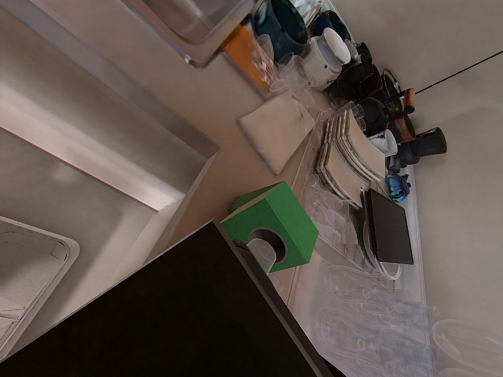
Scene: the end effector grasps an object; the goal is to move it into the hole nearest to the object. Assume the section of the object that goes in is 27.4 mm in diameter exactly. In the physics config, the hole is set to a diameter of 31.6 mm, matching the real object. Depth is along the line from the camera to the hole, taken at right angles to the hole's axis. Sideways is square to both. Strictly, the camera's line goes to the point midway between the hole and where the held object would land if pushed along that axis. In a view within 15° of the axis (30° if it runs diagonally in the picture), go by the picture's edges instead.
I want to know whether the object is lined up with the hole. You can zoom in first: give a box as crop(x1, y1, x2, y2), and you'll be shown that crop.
crop(220, 180, 320, 280)
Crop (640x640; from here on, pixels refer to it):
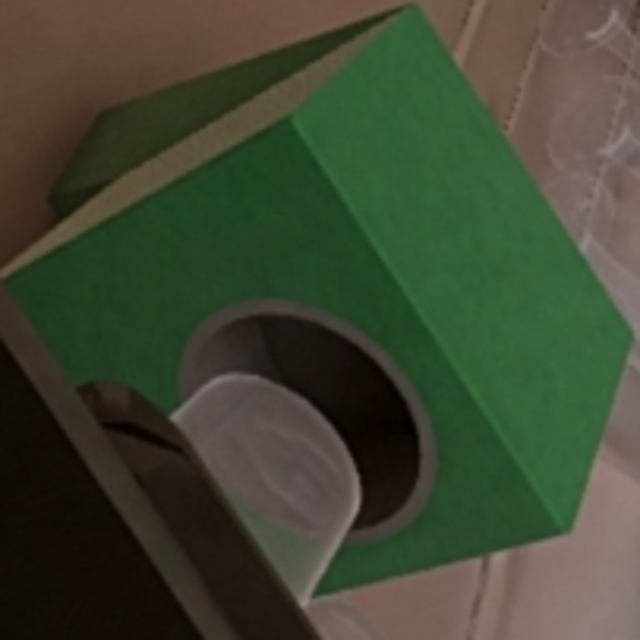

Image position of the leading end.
(278, 450)

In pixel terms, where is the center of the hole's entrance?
(300, 424)

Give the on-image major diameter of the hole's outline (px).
256 px

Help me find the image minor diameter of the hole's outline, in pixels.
184 px

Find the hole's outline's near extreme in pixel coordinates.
(356, 344)

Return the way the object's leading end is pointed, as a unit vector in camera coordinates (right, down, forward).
[0.56, -0.40, 0.72]

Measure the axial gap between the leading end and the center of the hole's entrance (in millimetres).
2 mm

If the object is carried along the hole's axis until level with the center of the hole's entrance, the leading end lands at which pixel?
(285, 440)

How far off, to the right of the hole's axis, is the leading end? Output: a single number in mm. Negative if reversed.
0

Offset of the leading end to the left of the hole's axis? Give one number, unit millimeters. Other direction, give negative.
0

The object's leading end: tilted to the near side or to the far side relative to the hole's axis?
near side

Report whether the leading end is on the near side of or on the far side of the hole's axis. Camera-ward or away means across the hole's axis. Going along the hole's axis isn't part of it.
far side

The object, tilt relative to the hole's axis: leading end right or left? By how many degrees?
right, 3.4°

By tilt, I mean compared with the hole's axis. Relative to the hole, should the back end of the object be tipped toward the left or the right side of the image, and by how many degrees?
Toward the right side, 3.4 degrees
